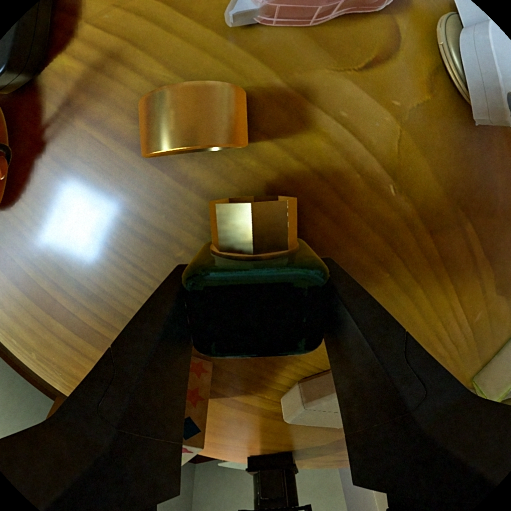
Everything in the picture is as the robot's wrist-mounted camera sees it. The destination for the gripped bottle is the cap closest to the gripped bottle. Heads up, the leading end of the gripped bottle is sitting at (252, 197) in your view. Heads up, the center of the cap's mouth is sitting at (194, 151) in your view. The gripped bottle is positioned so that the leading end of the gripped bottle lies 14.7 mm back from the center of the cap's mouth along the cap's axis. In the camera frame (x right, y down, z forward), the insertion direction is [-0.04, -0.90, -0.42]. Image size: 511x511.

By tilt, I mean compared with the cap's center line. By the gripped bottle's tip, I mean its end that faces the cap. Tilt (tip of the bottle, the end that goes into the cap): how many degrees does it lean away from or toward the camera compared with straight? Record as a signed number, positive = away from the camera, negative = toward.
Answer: 8.0°
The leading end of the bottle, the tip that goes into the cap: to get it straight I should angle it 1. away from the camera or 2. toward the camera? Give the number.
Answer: 2
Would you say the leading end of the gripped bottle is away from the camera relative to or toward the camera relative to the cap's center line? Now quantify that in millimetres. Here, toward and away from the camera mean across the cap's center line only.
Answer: Hard to tell from this view: probably between 7.0 mm toward and 4.0 mm away. I'd look again from closer, or from another side.
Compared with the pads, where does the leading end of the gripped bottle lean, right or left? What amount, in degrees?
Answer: 0.6° right
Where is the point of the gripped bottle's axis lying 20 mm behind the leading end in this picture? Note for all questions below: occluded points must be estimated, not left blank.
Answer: (254, 263)
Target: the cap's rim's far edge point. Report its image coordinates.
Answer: (199, 151)
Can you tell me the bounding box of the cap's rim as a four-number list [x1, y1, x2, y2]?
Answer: [148, 146, 241, 157]
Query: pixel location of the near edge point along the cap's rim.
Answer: (188, 149)
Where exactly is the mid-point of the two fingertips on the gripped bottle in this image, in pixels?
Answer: (248, 272)
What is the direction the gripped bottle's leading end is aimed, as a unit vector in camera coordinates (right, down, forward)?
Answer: [-0.03, -0.96, -0.29]
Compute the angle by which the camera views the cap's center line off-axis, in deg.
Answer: 88.1
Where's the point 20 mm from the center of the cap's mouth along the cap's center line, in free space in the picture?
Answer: (201, 217)
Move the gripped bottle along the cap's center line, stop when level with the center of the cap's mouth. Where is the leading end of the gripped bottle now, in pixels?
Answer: (250, 146)
